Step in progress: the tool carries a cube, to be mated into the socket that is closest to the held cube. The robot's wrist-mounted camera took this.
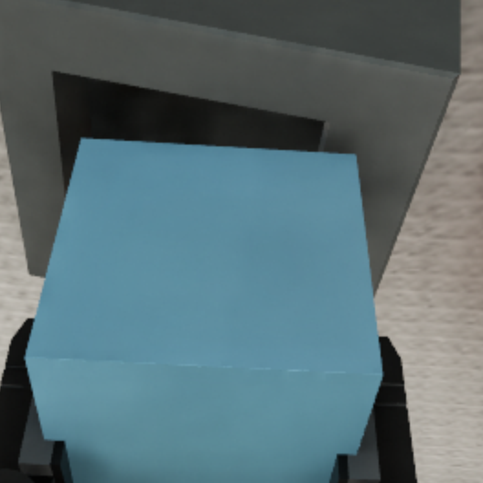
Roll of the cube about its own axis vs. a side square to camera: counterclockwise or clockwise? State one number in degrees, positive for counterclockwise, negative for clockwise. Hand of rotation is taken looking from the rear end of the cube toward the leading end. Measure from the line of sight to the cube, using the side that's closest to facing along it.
0
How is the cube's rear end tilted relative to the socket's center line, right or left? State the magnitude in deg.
7 degrees right
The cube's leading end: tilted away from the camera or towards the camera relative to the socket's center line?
away
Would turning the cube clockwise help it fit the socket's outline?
Yes.
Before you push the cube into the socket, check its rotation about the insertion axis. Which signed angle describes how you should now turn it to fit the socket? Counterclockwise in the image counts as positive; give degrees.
-3°
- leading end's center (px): x=213, y=244
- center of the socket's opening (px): x=184, y=197
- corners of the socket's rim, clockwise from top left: x=51, y=69, x=330, y=122, x=287, y=297, x=71, y=255
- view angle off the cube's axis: 45 degrees
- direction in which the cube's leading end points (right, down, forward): [0.02, -0.76, 0.65]
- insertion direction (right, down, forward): [0.17, -0.78, 0.60]
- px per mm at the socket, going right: 4.7
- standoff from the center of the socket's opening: 12.2 mm
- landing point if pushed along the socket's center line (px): x=224, y=203
